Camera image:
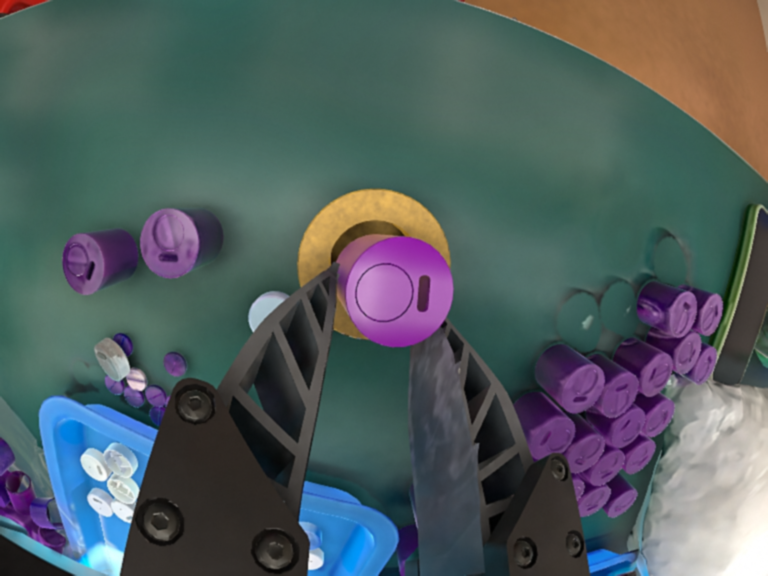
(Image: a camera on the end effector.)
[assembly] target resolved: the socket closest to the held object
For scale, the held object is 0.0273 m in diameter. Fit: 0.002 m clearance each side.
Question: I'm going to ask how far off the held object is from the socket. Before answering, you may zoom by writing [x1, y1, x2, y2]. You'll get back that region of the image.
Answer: [290, 150, 500, 360]
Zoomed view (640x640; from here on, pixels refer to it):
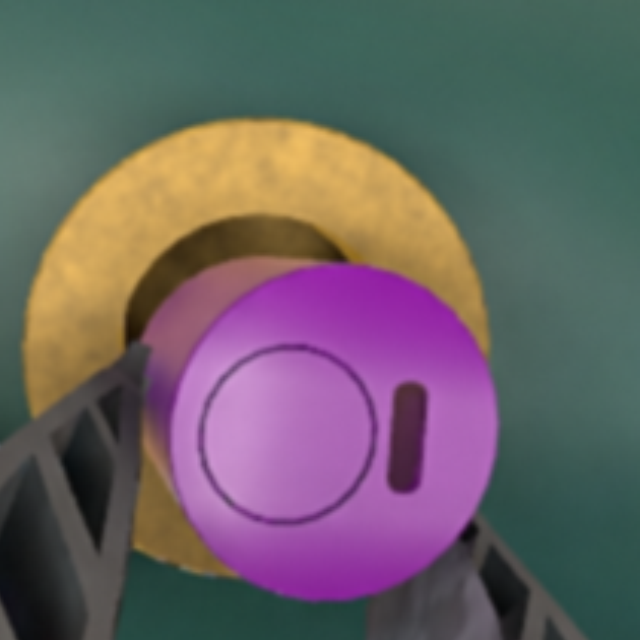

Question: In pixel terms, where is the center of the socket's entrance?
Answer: (260, 357)

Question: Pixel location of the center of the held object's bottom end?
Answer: (260, 387)

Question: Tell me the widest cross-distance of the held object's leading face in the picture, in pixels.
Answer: 259 px

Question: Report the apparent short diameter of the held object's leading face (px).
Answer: 249 px

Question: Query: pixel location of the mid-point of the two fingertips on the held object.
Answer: (300, 345)

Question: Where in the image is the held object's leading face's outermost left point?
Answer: (130, 392)

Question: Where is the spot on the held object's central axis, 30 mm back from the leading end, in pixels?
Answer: (341, 437)

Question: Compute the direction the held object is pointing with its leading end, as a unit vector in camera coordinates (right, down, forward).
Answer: [-0.23, -0.16, 0.96]

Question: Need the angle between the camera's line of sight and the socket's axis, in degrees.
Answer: 10°

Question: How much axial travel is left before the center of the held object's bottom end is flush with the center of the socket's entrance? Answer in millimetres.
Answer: Hard to tell from nearly end-on: probably 0 to 12 mm. A side view would settle it.

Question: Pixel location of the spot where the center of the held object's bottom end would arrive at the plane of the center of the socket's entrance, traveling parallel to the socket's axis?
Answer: (256, 377)

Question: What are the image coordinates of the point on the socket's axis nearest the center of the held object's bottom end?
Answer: (264, 365)

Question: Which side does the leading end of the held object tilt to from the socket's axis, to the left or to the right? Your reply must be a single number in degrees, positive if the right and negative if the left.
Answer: -8

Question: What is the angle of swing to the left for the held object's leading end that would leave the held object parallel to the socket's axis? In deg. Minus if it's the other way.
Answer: -8

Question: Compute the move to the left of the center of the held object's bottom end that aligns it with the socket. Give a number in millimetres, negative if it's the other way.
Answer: 0

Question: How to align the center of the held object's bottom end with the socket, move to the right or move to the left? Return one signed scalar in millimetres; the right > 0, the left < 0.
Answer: 0

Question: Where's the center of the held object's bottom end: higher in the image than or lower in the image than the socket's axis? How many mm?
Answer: lower, 2 mm

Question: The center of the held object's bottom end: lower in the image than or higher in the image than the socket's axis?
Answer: lower

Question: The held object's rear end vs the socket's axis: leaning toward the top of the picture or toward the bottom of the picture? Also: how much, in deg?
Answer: up, 3°
